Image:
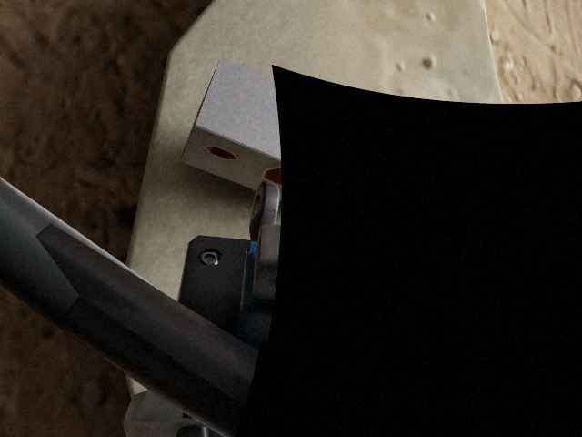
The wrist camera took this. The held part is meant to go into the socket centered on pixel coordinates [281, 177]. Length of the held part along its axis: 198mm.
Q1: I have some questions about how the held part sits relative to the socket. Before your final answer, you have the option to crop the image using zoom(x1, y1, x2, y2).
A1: zoom(210, 120, 310, 220)
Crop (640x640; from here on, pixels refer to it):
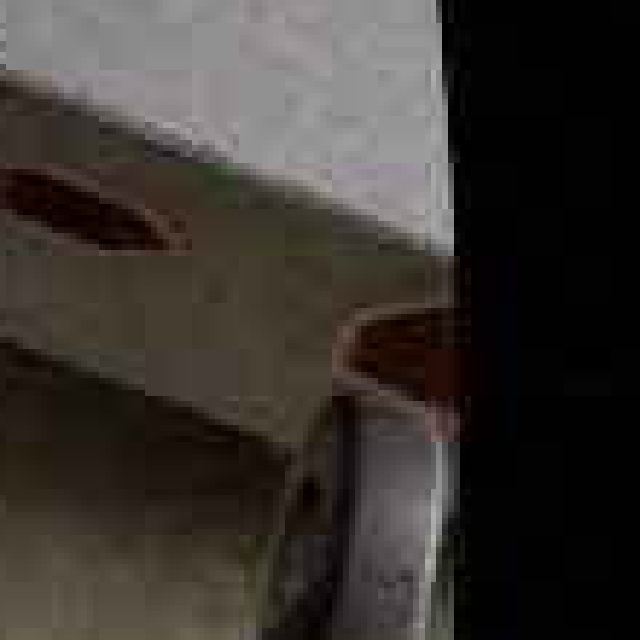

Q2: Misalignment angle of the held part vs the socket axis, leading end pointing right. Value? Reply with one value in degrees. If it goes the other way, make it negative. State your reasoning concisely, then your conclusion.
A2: Leading end at (367, 405)
10 mm back along its center line: (350, 570)
If it were straight, that would be at (312, 567)
The difference has a component of 37.8 px right
At about 17.6 px/mm, that's 37.8 / 17.6 = 2.1 mm
Its rear end leans asin(2.1 / 10) = 12° that way, so its leading end points left
Answer: -12

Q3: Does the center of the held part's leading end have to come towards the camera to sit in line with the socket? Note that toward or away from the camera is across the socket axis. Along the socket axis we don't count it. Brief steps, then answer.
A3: Leading end at (367, 405), socket at (459, 366)
Gap along the axis ≈ 6.4 mm
Pushed straight in, it lands at (401, 304)
Its miss has a component of 40.2 px towards the camera
Scale that way ≈ 4.24 px/mm
Offset = 40.2 / 4.24 = 9.5 mm
Answer: No

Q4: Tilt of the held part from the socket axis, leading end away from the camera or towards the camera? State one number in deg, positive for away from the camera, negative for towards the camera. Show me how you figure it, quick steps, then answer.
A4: If it were straight, the held part would be seen about 77° from end-on
It's seen about 70° from end-on
Its rear end leans 77 - 70 = 7° towards the camera, so its leading end points away from the camera
Answer: 7

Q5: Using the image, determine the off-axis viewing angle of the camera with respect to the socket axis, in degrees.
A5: 76°

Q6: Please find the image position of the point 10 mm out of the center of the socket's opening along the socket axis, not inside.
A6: (408, 518)

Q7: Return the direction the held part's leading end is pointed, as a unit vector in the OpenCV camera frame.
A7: [0.08, -0.96, 0.28]

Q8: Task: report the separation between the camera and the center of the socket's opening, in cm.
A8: 19.3 cm
